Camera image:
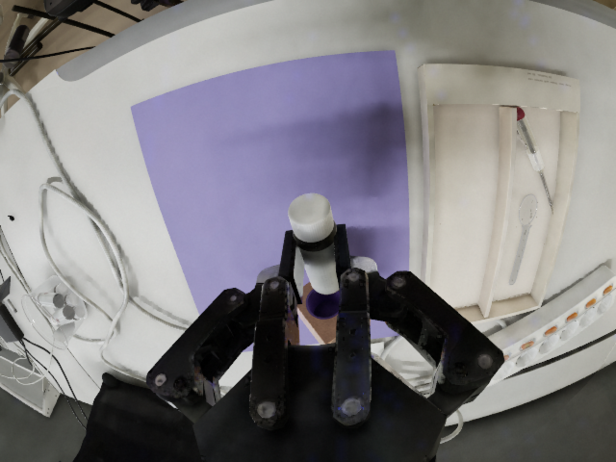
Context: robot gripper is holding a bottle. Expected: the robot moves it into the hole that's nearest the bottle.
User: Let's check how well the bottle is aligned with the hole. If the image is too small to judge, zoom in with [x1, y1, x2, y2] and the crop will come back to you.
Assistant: [230, 190, 410, 370]
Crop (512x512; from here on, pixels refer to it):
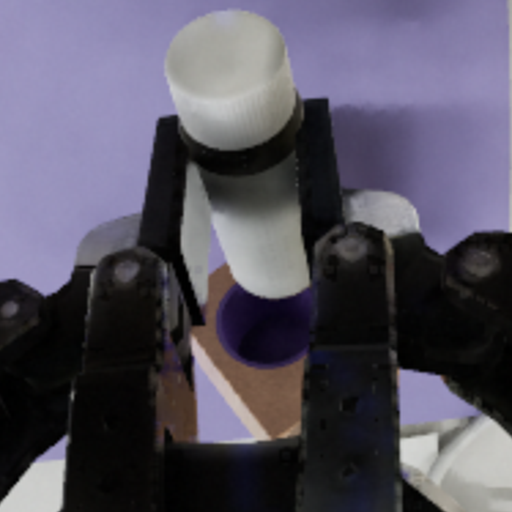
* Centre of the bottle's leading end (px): (278, 258)
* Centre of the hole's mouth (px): (269, 318)
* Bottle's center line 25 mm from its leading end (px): (264, 208)
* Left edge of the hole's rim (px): (221, 330)
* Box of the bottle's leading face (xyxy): [231, 217, 325, 301]
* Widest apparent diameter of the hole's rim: 99 px
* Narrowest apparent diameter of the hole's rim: 87 px
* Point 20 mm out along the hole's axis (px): (260, 285)
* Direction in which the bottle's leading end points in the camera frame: [0.17, 0.59, 0.79]
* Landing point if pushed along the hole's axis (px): (290, 311)
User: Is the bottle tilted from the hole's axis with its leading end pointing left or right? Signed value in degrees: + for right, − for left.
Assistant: 1
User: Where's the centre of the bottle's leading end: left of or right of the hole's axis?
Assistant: Right
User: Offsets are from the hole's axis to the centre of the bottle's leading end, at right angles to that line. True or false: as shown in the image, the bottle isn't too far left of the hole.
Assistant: True
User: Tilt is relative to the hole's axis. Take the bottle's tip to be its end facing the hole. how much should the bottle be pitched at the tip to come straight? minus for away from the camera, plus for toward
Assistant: +3°
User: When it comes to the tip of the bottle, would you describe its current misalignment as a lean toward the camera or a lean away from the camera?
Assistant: Away
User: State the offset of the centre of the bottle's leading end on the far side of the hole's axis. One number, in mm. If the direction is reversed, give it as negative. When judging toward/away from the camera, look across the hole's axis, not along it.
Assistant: 0.5
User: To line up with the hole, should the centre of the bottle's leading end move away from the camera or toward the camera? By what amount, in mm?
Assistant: 0.5 mm toward
